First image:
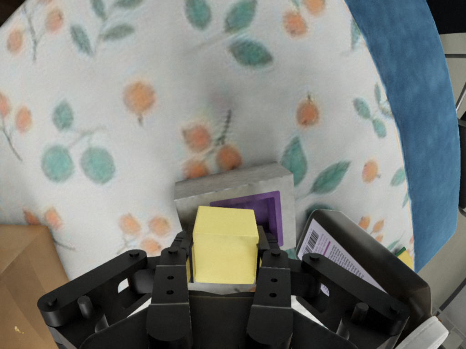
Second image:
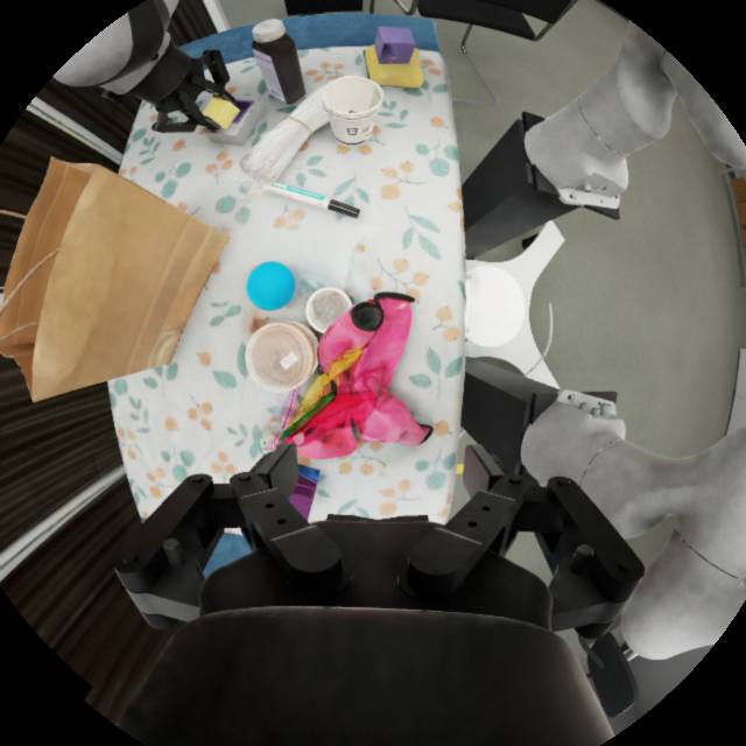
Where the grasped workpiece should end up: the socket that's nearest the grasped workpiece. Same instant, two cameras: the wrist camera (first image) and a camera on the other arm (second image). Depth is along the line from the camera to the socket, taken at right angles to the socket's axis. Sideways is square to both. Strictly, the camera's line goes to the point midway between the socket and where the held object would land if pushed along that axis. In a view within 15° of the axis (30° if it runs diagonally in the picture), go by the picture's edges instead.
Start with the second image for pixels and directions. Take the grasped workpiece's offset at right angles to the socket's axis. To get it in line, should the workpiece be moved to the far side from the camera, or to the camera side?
To the far side from the camera, 7.9 mm.
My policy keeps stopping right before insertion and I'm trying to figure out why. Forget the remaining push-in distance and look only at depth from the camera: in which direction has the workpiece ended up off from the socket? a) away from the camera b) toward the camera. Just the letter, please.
b
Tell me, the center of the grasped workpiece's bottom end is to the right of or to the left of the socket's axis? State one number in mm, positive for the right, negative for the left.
-16.2
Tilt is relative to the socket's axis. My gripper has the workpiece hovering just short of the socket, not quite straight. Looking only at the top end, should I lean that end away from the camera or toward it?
Away from the camera.
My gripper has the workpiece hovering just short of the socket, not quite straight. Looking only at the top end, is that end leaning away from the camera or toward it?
Toward the camera.
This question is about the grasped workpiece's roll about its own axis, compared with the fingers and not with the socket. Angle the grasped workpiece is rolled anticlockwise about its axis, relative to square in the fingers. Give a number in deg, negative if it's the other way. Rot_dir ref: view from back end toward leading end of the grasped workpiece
0
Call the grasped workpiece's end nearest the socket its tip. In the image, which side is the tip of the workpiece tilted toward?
Right
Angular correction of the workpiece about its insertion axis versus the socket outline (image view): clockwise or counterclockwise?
counterclockwise
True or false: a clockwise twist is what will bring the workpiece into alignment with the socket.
False
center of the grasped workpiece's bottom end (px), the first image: (226, 231)
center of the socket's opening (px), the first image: (249, 226)
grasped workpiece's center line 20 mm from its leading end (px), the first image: (225, 247)
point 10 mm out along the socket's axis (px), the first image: (253, 233)
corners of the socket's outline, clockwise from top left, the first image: (216, 207), (274, 194), (278, 242), (227, 255)
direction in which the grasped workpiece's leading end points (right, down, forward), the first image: [-0.01, -0.29, 0.96]
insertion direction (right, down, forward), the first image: [-0.19, -0.31, 0.93]
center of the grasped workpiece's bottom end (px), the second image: (225, 117)
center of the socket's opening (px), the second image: (233, 110)
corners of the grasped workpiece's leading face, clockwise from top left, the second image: (223, 105), (240, 110), (227, 129), (210, 124)
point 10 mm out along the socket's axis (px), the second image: (231, 107)
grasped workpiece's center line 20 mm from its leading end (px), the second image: (218, 112)
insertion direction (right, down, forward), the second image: [-0.05, -0.17, 0.98]
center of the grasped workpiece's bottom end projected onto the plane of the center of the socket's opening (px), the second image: (226, 118)
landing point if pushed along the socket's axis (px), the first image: (225, 228)
